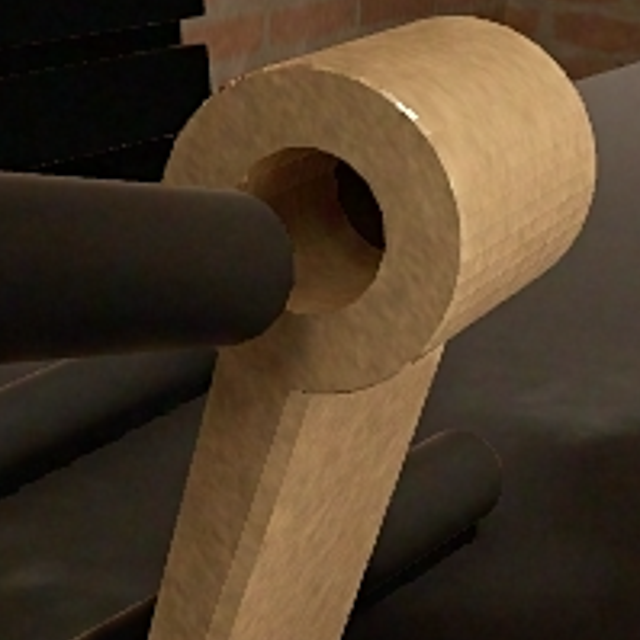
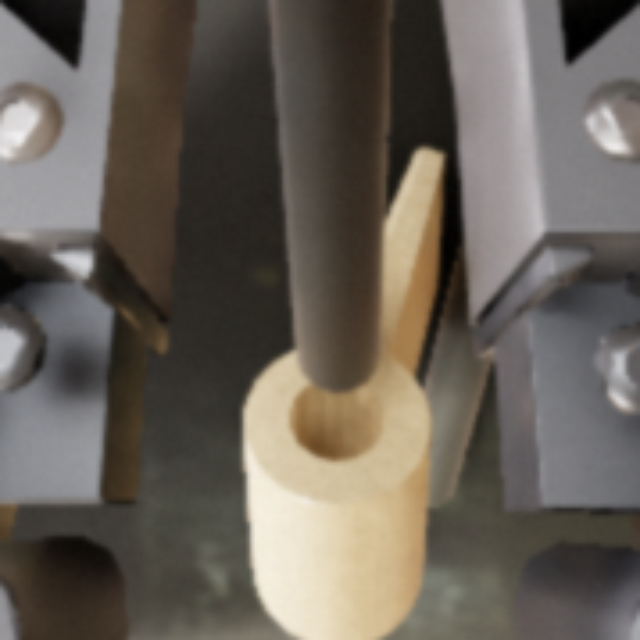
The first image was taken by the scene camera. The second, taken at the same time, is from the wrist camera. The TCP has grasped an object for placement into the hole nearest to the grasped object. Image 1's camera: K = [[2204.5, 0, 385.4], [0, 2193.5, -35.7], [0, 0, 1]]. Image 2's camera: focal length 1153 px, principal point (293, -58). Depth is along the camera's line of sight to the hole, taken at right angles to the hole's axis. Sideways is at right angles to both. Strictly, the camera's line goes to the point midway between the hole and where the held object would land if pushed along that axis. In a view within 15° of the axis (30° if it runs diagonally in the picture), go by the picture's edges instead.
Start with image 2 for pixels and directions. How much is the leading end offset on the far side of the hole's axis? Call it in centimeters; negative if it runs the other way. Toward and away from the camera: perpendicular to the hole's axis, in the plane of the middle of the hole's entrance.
0.02
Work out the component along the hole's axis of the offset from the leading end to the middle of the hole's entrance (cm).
1.46
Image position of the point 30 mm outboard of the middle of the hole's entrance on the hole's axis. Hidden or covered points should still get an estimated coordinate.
(336, 290)
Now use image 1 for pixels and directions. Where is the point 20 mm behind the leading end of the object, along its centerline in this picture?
(124, 267)
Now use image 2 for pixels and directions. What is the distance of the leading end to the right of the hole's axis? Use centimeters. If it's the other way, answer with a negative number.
0.03
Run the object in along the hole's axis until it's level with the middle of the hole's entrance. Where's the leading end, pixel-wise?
(338, 416)
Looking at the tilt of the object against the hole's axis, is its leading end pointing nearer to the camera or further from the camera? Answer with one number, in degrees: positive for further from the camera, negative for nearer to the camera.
12.3
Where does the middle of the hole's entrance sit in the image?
(337, 417)
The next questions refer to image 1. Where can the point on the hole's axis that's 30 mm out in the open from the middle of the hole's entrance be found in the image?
(151, 306)
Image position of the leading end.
(233, 267)
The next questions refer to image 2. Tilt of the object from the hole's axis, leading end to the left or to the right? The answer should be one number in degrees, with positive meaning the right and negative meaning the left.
0.5
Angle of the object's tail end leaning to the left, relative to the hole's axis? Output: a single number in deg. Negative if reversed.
0.5
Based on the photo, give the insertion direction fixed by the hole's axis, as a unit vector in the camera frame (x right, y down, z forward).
[0.02, 0.85, 0.52]
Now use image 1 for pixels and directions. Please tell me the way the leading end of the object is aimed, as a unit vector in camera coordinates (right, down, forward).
[0.36, 0.13, 0.93]
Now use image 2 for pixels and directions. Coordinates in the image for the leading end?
(338, 357)
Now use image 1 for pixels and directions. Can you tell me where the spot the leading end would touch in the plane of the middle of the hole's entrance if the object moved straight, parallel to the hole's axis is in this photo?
(303, 233)
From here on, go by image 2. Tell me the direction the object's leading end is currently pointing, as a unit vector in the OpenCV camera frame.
[0.04, 0.72, 0.69]
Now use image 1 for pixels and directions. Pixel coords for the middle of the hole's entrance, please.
(305, 231)
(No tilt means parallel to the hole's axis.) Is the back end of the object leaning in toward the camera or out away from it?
toward
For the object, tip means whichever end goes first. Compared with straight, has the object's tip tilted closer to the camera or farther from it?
Farther from the camera.
